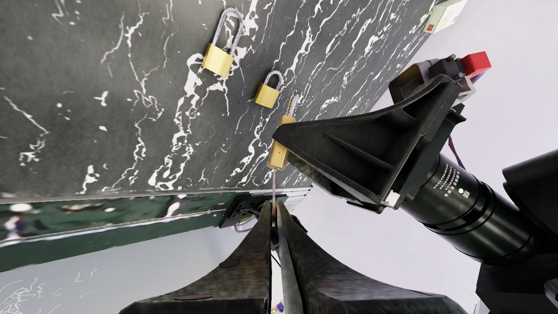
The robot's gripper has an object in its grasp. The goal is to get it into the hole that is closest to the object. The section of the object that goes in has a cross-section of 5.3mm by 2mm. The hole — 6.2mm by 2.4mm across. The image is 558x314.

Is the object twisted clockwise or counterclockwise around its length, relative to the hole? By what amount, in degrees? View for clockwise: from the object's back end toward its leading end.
Hard to tell from this view: probably between 30 degrees clockwise and 41 degrees counterclockwise. A closer look or another angle would help.
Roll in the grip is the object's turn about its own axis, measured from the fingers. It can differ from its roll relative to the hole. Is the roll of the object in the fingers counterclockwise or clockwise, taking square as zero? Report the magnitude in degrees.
Hard to tell from this view: probably between 17 degrees clockwise and 53 degrees counterclockwise. A closer look or another angle would help.
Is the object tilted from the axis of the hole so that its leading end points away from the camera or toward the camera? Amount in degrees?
Can't tell exactly from this view: probably between 24 degrees toward and 14 degrees away. A closer look or another angle would help.
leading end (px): (274, 171)
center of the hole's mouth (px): (275, 168)
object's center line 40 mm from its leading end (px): (273, 223)
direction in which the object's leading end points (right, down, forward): [0.01, -0.99, 0.17]
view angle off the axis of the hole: 87 degrees
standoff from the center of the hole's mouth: 3 mm
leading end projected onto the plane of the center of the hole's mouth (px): (275, 167)
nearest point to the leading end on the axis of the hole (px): (274, 171)
